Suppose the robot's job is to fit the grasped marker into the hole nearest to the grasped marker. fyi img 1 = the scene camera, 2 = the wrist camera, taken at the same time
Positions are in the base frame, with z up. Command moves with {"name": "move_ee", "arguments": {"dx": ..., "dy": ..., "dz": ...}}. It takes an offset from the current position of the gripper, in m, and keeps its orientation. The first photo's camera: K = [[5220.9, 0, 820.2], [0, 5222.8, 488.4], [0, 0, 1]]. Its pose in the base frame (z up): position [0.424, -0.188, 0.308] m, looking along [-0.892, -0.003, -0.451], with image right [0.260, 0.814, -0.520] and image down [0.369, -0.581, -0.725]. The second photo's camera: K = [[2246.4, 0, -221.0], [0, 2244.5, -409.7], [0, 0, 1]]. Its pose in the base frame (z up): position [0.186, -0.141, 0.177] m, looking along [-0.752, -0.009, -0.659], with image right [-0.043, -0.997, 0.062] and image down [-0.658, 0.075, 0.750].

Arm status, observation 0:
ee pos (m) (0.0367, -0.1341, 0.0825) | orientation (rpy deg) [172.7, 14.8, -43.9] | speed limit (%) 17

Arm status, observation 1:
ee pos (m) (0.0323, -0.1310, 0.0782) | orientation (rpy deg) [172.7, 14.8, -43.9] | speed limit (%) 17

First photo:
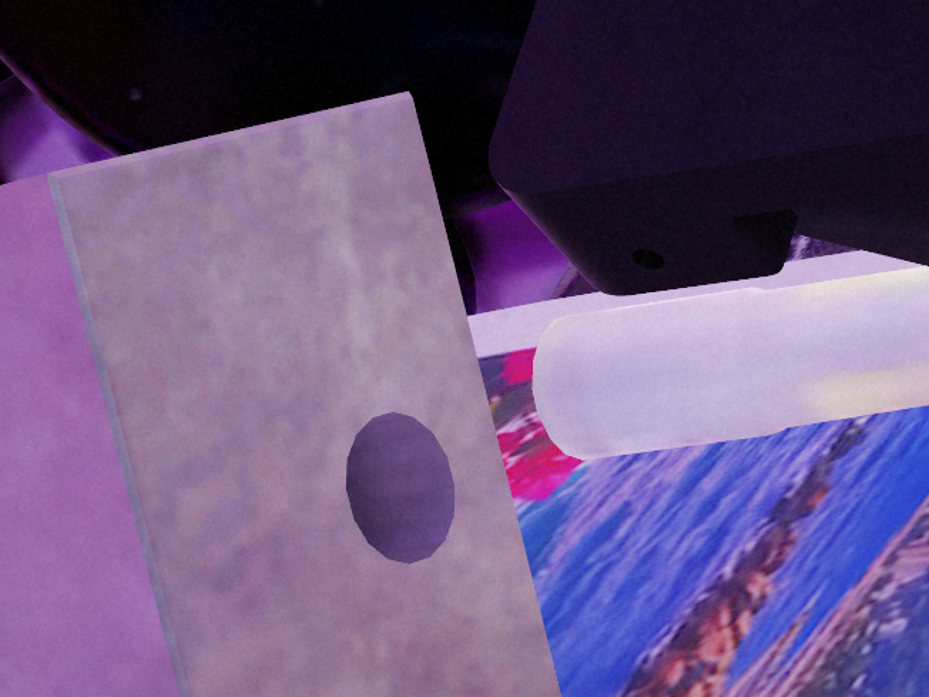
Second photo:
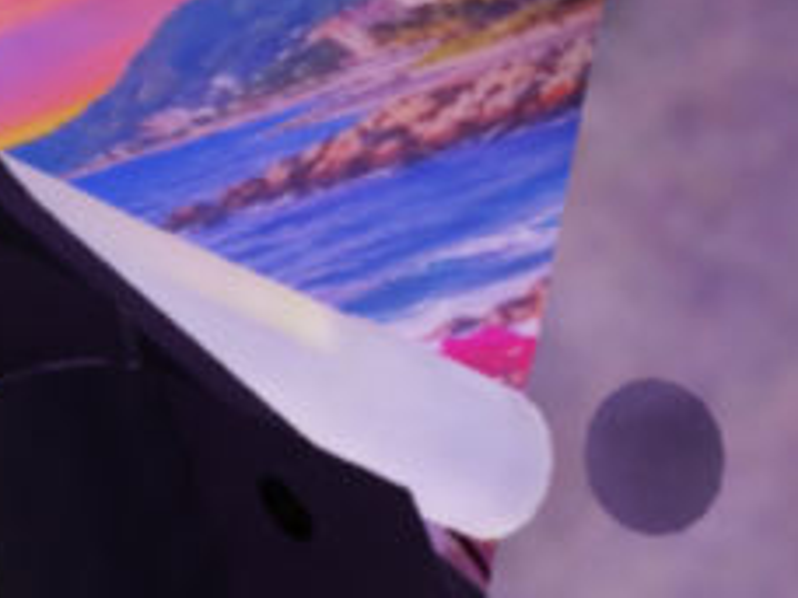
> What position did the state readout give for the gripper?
(0.0323, -0.1310, 0.0782)
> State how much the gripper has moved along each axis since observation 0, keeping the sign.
(-0.0044, 0.0031, -0.0043)
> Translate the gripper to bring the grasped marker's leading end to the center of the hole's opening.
{"name": "move_ee", "arguments": {"dx": -0.0128, "dy": -0.0192, "dz": -0.0041}}
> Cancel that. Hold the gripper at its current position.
{"name": "move_ee", "arguments": {"dx": 0.0000, "dy": 0.0000, "dz": 0.0000}}
